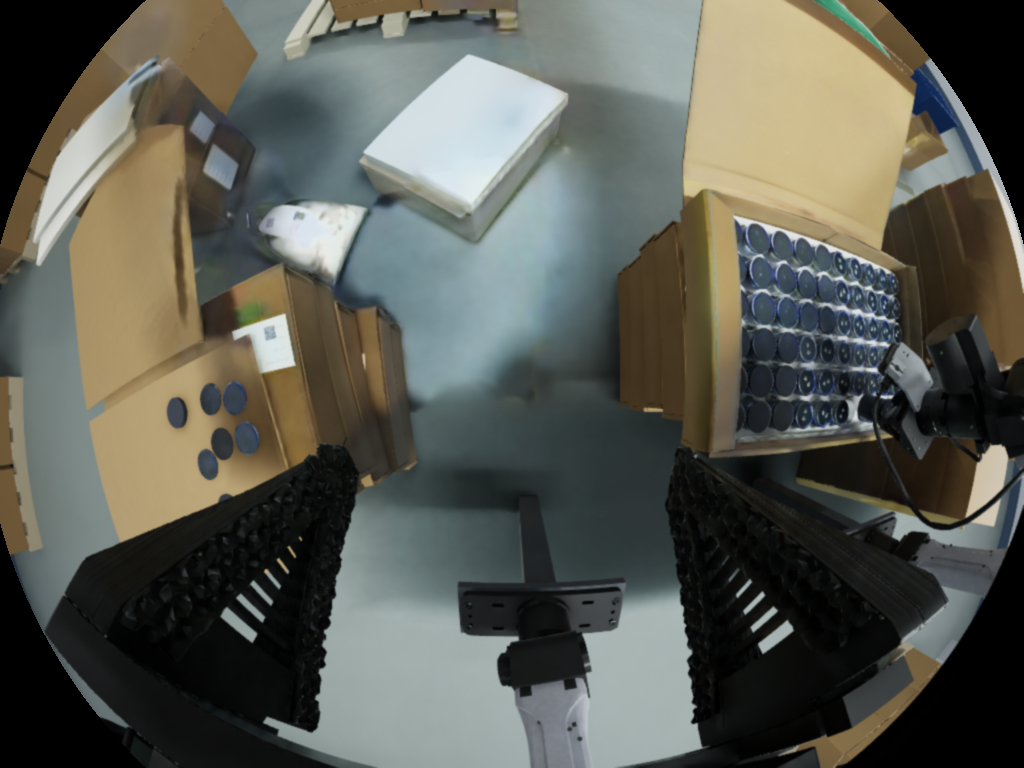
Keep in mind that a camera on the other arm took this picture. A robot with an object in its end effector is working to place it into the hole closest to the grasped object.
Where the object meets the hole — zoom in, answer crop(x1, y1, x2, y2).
crop(820, 350, 920, 450)
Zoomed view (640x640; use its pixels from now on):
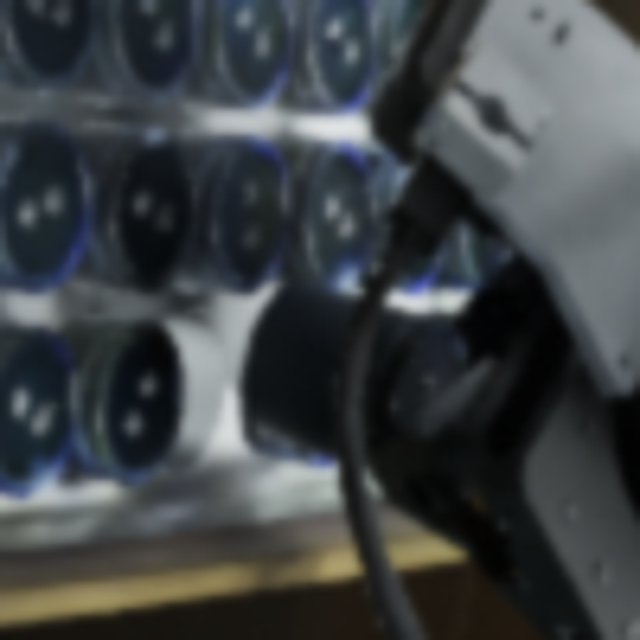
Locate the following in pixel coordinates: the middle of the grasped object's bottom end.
[282, 357]
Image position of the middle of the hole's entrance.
[185, 389]
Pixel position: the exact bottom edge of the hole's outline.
[173, 470]
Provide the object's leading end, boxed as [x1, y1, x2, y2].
[239, 278, 323, 435]
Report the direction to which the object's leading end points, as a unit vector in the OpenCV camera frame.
[0.02, -0.17, 0.99]
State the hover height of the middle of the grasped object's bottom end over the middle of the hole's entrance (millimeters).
25 mm
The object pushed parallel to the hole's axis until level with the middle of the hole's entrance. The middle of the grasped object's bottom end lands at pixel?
[211, 346]
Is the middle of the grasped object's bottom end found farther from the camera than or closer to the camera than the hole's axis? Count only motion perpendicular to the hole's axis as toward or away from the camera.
farther
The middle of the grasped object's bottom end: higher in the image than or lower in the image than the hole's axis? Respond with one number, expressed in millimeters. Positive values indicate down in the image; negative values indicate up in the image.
-11
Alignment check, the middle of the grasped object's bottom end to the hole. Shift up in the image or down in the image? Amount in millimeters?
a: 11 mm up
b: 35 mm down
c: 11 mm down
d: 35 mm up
c
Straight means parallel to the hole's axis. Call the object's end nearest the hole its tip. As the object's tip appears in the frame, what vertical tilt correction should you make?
Tip tilted down
